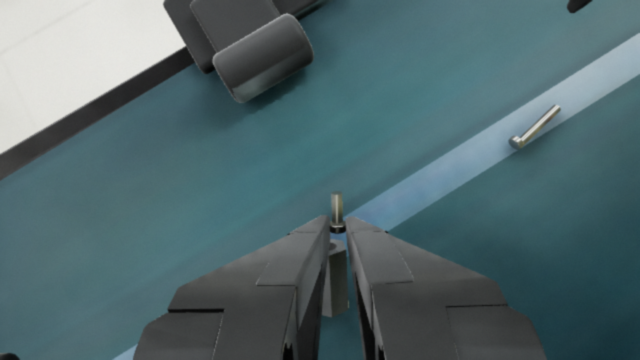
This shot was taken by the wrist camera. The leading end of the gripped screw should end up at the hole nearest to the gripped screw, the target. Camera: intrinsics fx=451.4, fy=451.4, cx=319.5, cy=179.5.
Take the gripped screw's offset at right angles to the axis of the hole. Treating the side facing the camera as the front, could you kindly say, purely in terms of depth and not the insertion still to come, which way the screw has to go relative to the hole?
Toward the back
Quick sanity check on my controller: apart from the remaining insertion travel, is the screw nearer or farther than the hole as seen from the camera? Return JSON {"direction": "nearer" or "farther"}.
{"direction": "nearer"}
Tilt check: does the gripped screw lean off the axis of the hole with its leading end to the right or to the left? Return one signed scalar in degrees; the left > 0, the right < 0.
0.7
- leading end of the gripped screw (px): x=338, y=230
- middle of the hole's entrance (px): x=326, y=246
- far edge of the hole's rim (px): x=326, y=242
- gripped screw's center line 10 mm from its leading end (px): x=337, y=204
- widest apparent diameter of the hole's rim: 19 px
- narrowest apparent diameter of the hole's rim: 9 px
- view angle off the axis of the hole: 64.4 deg
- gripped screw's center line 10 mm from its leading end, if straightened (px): x=337, y=204
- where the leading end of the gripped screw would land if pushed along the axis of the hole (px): x=339, y=255
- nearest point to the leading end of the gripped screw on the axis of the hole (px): x=325, y=222
